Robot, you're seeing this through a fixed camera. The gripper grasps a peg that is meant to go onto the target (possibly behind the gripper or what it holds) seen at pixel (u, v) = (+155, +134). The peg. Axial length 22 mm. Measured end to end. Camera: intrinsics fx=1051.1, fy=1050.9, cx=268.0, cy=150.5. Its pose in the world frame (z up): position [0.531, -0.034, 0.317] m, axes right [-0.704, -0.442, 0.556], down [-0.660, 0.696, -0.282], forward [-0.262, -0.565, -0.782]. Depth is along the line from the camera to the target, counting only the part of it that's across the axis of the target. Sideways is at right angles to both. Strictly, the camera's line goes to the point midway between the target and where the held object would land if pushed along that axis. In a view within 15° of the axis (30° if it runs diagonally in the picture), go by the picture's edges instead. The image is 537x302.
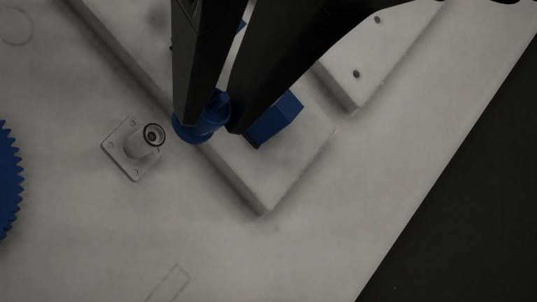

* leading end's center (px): (191, 123)
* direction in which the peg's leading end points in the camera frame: [-0.51, 0.35, 0.79]
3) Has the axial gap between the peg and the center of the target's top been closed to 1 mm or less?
no
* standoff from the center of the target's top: 24.9 mm
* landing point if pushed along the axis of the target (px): (153, 146)
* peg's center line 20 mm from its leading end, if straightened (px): (224, 103)
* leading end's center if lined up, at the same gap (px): (192, 111)
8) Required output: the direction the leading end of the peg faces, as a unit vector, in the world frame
[-0.08, 0.02, -1.00]
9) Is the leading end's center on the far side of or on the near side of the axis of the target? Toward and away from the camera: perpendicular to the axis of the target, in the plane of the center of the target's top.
near side
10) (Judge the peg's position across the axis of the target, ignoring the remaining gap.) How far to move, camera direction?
2.9 mm away from the camera.
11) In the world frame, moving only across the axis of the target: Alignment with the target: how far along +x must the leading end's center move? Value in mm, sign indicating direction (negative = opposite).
2.1
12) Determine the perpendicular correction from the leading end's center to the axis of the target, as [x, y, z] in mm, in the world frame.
[2.1, -3.8, 0.0]
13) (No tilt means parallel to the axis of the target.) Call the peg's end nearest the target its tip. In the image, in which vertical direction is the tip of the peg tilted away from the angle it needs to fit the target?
Down
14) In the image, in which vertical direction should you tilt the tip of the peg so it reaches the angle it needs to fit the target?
Up
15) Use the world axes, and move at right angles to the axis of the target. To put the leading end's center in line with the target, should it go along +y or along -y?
-y
